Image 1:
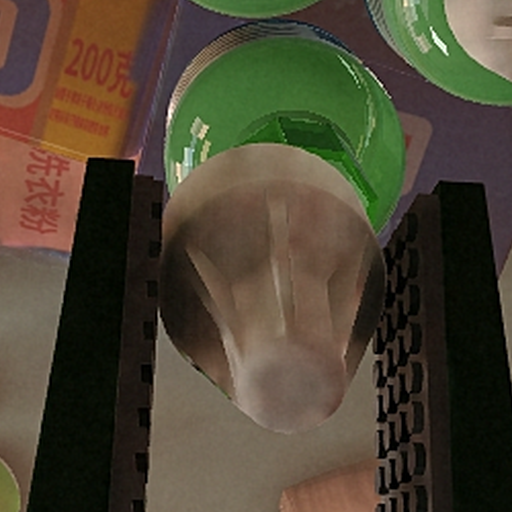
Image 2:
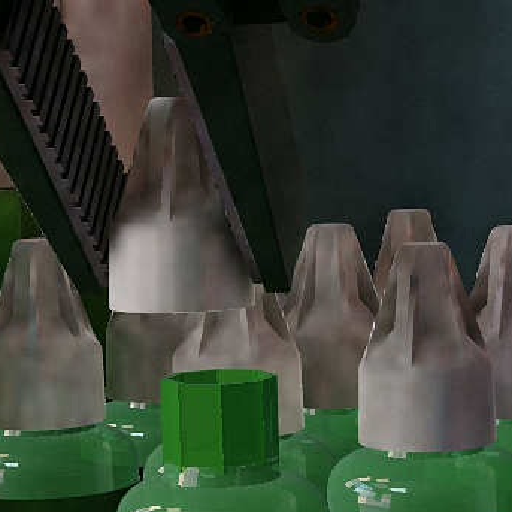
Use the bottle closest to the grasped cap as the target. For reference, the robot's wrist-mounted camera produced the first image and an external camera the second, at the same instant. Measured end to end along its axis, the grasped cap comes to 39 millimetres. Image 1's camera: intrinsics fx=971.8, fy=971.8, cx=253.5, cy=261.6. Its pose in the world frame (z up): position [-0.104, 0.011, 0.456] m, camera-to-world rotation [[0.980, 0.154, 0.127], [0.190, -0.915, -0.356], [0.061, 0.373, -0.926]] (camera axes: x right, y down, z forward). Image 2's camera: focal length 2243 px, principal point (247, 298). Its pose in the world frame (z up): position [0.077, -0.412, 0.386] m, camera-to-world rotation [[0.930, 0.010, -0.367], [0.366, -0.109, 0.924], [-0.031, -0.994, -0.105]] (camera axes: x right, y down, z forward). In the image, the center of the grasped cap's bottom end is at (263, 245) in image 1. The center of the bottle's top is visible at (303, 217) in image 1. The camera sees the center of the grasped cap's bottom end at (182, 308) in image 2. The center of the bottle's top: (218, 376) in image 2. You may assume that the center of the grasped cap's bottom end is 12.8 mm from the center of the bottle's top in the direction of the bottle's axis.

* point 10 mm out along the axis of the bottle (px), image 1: (311, 242)
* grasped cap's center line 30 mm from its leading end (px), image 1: (283, 346)
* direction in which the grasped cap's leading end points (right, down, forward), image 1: [-0.06, -0.35, 0.94]
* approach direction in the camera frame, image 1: [-0.06, -0.37, 0.93]
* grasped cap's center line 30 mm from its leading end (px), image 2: (177, 146)
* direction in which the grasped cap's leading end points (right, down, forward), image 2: [0.03, 1.00, 0.08]
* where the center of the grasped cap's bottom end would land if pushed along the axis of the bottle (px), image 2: (184, 376)
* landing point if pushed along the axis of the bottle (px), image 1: (257, 213)
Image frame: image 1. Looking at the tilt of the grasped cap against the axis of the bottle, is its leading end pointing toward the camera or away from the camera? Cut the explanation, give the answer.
away
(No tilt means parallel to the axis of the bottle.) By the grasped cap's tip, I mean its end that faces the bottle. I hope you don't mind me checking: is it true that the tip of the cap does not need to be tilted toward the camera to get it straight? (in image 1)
No
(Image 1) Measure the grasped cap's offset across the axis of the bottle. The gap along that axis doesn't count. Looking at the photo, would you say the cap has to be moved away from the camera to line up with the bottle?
Yes
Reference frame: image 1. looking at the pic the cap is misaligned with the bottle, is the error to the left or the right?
to the left
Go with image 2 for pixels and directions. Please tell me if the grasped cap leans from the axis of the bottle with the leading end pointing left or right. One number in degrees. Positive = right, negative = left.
0
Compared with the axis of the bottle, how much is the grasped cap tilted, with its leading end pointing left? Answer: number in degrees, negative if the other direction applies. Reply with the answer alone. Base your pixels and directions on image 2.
0
